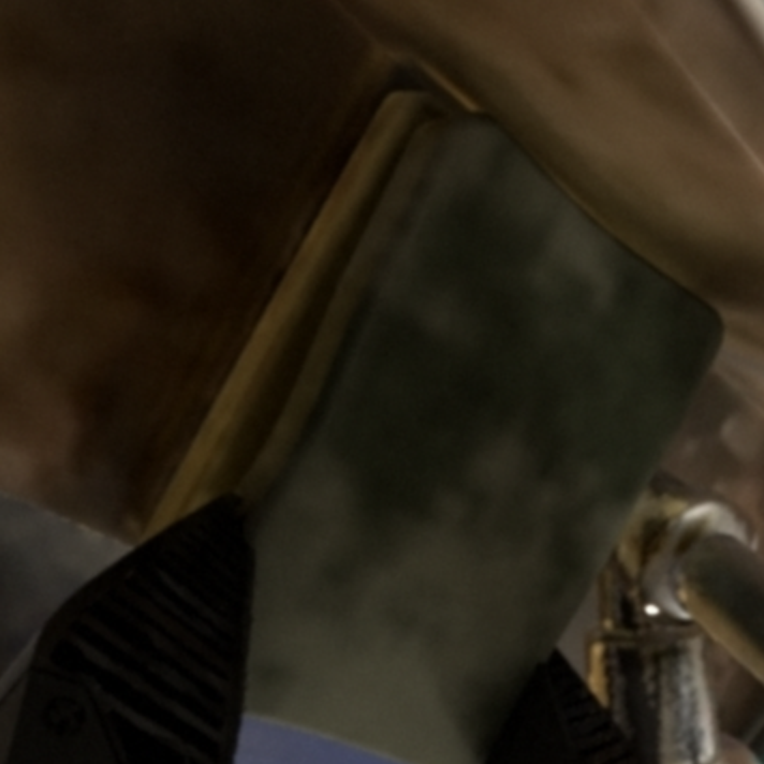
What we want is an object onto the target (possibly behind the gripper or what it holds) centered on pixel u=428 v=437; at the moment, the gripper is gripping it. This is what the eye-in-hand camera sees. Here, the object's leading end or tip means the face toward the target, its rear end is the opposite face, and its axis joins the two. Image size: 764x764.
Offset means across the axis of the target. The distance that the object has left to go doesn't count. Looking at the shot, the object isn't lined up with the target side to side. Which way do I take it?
Right

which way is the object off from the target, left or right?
left

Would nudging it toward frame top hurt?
No

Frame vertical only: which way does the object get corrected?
Toward the top

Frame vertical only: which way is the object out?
Toward the bottom

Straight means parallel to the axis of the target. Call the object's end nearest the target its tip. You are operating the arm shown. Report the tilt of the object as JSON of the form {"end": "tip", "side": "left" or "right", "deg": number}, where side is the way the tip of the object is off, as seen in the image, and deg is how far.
{"end": "tip", "side": "left", "deg": 3}

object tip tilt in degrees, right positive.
-3

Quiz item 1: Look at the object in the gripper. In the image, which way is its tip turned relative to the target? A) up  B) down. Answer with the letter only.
B

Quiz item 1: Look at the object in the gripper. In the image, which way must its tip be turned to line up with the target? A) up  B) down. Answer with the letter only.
A
